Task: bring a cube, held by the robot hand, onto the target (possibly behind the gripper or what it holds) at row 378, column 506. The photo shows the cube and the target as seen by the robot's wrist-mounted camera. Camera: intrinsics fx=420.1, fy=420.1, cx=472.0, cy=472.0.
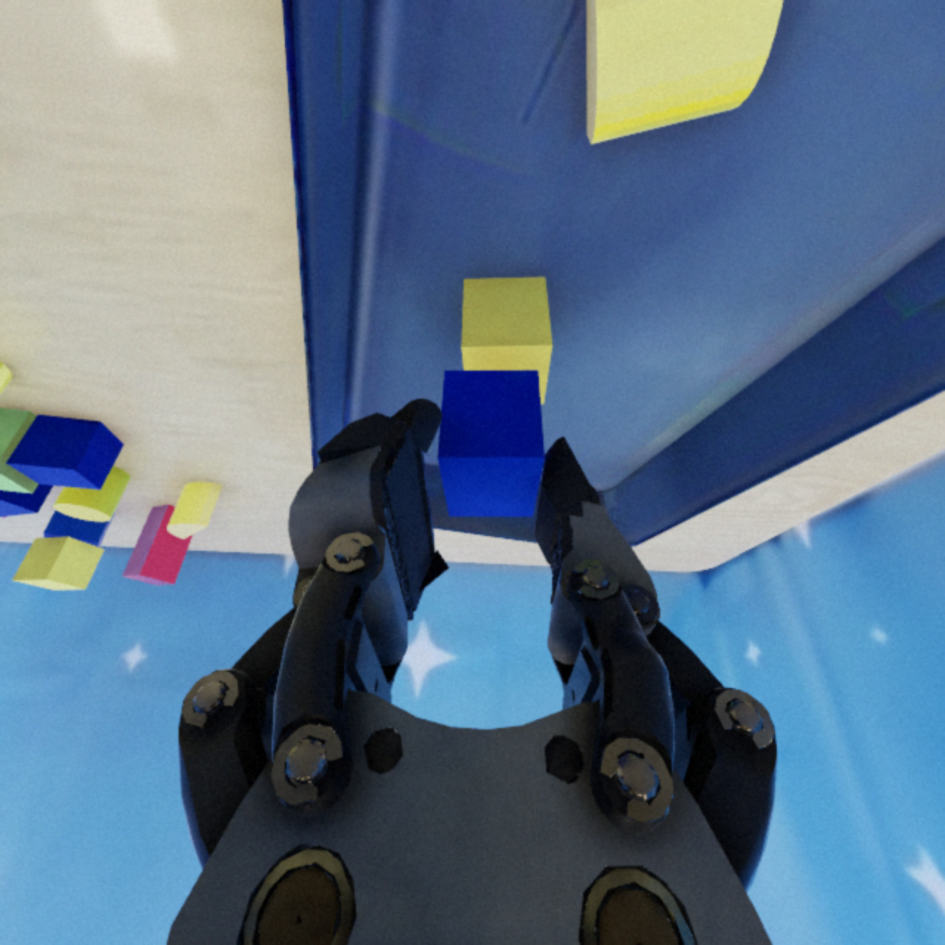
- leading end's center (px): (491, 409)
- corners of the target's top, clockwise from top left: (460, 346), (553, 345), (544, 404), (466, 405)
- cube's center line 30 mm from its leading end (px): (490, 490)
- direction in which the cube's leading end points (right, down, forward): [0.03, -0.86, 0.51]
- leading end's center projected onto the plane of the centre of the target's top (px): (491, 384)

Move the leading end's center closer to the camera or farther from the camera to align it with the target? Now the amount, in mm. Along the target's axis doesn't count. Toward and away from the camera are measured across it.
closer, 3 mm

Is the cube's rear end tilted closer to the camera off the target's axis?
yes

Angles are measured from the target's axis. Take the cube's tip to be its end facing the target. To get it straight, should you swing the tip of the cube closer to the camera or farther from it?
closer

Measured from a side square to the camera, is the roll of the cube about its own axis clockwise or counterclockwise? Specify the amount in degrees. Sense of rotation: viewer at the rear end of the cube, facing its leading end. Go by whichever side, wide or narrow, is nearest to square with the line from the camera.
0°

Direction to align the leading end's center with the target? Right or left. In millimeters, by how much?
right, 5 mm

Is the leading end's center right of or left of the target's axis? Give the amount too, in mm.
left, 5 mm
